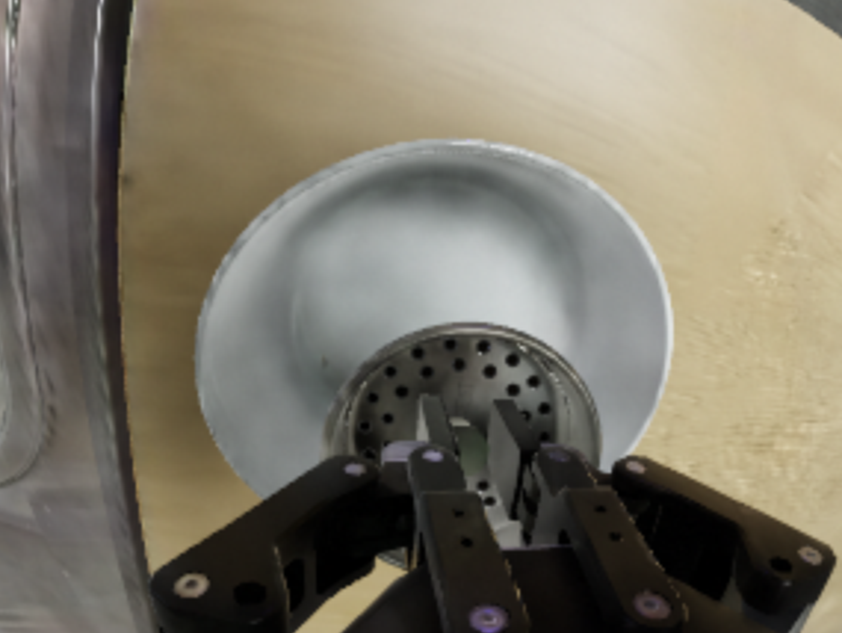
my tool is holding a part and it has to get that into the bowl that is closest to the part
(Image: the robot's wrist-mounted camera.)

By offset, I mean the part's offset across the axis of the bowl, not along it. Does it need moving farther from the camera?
Yes.

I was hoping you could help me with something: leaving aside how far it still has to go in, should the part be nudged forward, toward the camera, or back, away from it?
back

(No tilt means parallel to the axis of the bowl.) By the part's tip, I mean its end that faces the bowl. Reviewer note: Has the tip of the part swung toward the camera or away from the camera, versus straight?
The tip has swung 13° away from the camera.

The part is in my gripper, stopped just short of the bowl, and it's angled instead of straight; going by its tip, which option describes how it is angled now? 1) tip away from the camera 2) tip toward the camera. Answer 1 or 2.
1

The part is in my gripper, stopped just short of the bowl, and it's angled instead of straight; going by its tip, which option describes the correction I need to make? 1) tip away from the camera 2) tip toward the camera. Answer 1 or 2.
2
